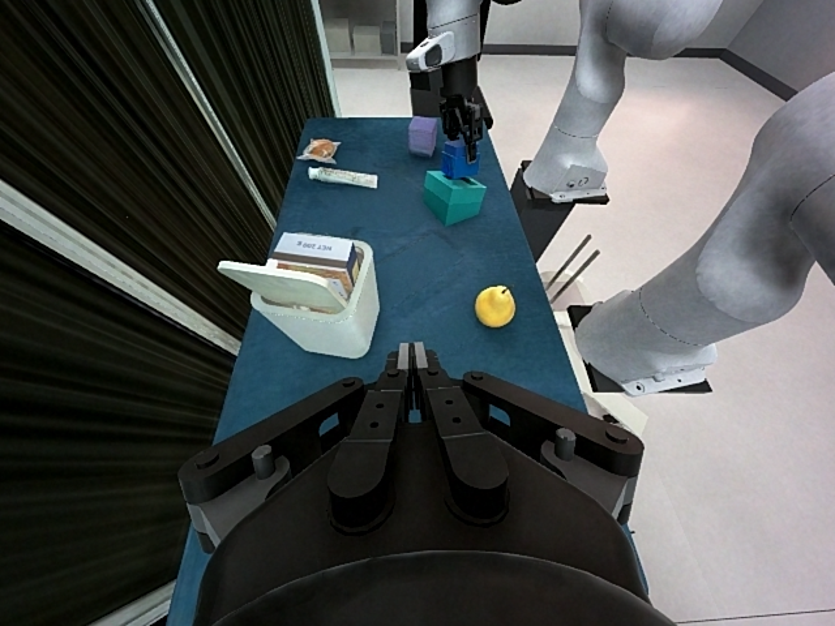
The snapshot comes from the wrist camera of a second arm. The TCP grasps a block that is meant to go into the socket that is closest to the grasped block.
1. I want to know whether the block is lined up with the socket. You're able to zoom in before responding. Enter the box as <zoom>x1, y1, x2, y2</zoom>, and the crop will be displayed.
<zoom>370, 60, 510, 200</zoom>
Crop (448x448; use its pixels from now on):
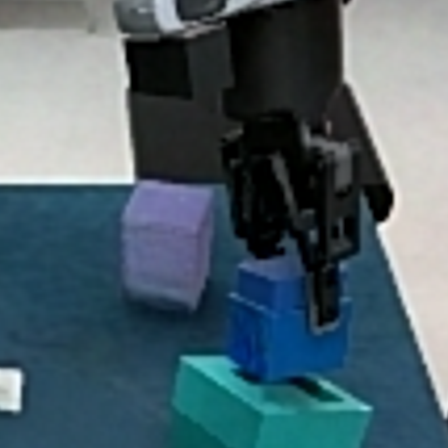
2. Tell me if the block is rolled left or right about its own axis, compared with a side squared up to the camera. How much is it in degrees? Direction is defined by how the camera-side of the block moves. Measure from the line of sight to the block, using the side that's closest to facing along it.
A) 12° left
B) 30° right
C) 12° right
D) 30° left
B
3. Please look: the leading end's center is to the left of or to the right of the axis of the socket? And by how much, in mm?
Can't tell exactly from this view: probably between 14 mm left and 1 mm left. I'd look again from closer, or from another side.
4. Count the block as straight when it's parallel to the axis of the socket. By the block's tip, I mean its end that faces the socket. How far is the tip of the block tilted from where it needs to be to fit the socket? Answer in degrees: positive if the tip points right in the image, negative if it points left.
+13°
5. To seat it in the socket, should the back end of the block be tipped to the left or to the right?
right
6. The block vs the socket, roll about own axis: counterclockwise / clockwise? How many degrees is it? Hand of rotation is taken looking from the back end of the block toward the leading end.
clockwise, 9°
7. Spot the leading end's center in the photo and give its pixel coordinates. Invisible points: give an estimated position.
(285, 362)
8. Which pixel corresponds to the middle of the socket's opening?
(287, 385)
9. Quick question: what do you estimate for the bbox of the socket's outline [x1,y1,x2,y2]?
[227, 369, 348, 404]
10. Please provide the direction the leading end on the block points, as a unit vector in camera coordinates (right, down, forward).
[0.05, 0.72, 0.70]
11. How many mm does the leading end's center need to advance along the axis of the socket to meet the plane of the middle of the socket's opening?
Can't tell exactly from this far: roughly 0 to 69 mm. A closer look would help.
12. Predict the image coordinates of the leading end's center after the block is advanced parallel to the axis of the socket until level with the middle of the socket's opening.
(280, 379)
